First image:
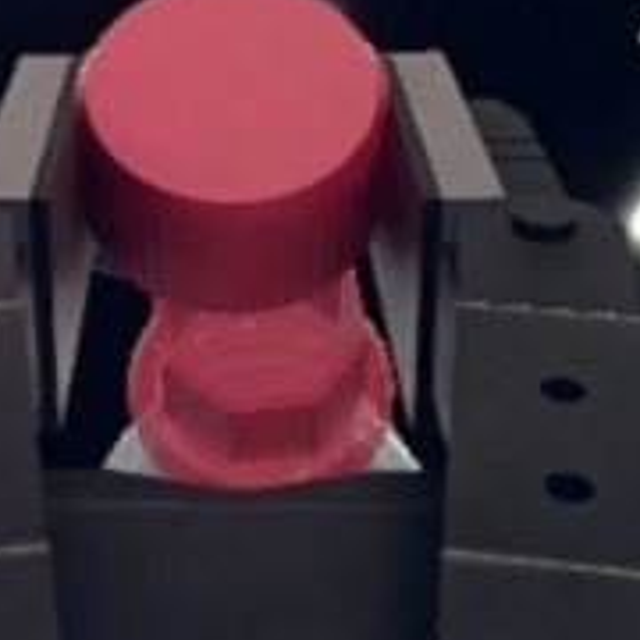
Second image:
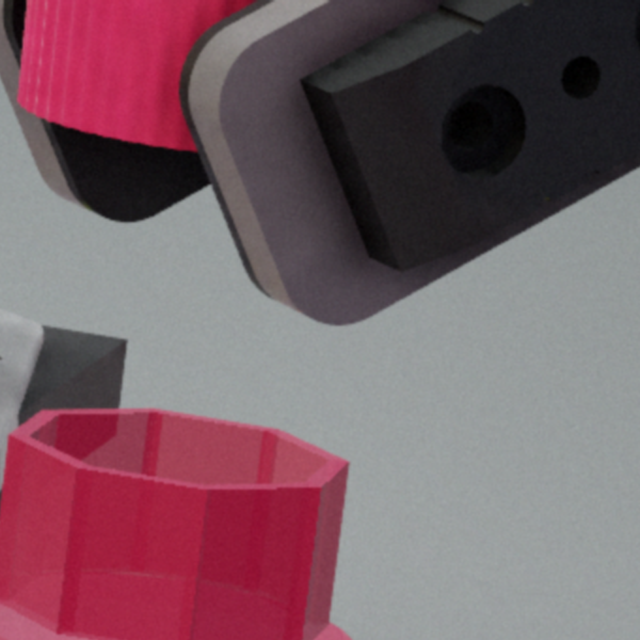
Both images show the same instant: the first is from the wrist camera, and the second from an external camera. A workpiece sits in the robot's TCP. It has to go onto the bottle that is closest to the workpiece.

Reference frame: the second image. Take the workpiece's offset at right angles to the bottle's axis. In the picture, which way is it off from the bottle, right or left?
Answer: right
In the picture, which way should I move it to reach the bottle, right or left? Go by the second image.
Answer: left
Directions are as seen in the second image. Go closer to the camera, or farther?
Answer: Farther.
